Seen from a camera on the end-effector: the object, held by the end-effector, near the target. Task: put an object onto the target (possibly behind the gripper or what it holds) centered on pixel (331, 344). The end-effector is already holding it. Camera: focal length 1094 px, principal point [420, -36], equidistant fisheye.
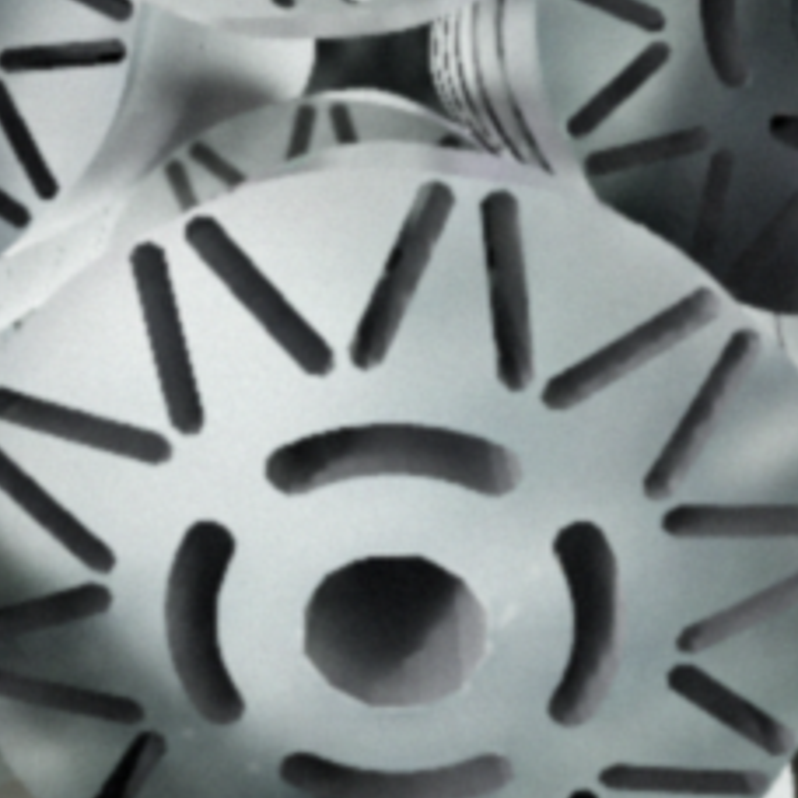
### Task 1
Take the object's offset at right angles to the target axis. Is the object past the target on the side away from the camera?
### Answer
Yes
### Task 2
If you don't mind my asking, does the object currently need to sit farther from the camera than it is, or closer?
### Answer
closer
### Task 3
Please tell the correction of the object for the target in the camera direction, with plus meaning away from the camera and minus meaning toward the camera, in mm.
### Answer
-2.3 mm
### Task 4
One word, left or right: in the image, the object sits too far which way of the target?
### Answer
right
